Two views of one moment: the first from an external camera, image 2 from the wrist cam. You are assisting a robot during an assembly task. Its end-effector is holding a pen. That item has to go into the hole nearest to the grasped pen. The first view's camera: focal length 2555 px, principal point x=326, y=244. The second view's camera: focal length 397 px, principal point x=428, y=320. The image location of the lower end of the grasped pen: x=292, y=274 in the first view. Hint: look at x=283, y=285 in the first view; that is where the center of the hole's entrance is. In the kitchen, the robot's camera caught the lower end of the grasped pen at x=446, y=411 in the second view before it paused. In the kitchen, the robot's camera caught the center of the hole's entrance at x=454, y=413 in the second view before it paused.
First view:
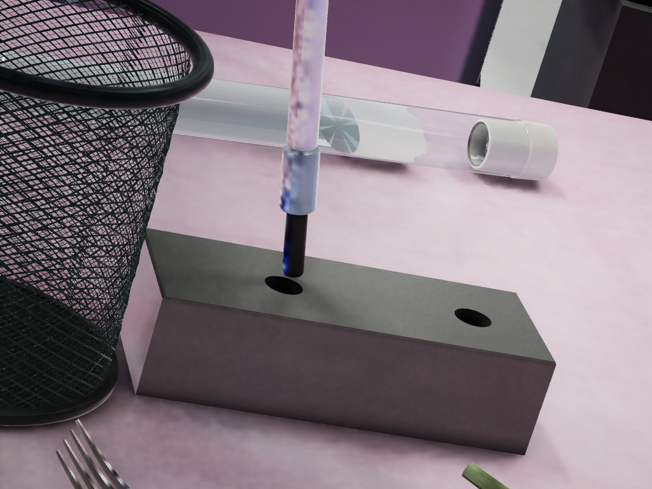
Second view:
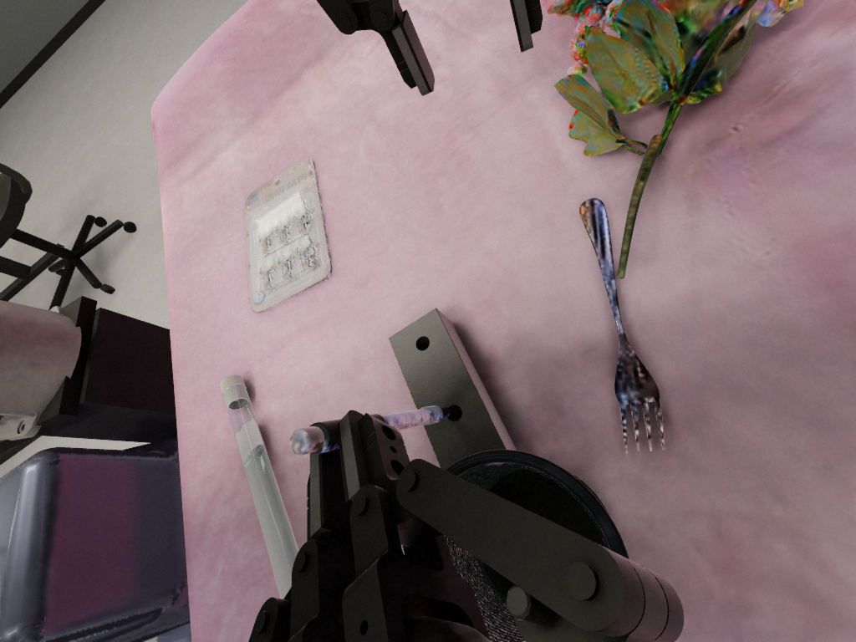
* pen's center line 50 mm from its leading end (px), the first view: x=305, y=101
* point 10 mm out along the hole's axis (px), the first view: x=293, y=252
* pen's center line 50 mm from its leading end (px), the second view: x=414, y=418
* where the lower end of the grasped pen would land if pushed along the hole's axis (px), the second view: x=447, y=412
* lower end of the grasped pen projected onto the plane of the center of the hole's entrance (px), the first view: x=290, y=280
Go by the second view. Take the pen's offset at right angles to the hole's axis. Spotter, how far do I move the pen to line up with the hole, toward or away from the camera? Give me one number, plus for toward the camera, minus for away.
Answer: +4.6 mm
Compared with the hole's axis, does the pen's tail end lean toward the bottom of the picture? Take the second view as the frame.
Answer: yes
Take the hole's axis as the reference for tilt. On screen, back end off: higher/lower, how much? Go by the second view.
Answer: Lower, 10°
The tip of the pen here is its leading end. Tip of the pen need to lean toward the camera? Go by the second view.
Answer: Yes
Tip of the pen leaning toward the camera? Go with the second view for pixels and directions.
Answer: No
